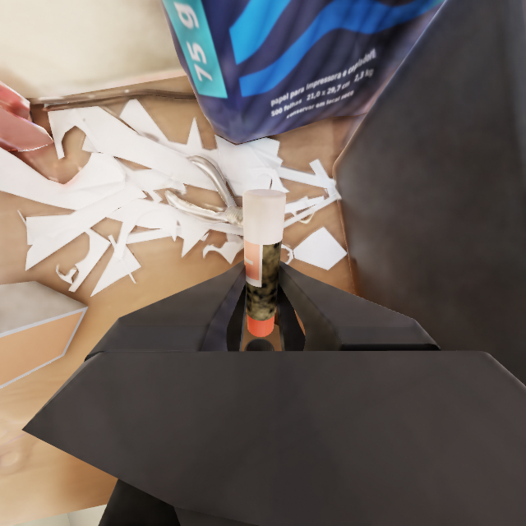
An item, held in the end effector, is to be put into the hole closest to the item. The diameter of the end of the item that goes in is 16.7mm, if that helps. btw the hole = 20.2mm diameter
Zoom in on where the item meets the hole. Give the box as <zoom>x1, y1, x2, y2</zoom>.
<zoom>140, 250, 330, 440</zoom>
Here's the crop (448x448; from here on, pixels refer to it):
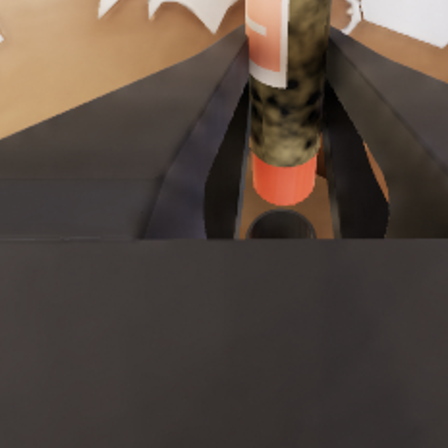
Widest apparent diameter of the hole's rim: 65 px
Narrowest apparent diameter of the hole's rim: 60 px
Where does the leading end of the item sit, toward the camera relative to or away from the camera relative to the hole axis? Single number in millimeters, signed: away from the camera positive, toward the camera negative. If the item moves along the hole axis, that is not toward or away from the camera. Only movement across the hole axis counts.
-2.3
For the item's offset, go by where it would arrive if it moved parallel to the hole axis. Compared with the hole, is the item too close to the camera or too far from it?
Too close
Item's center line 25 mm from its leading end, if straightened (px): [285, 111]
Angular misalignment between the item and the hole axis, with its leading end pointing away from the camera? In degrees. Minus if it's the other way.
0
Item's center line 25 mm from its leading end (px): [285, 110]
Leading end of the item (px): [283, 181]
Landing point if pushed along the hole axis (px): [282, 246]
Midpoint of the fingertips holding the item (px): [286, 46]
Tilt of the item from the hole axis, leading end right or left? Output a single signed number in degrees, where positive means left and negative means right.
0
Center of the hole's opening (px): [281, 239]
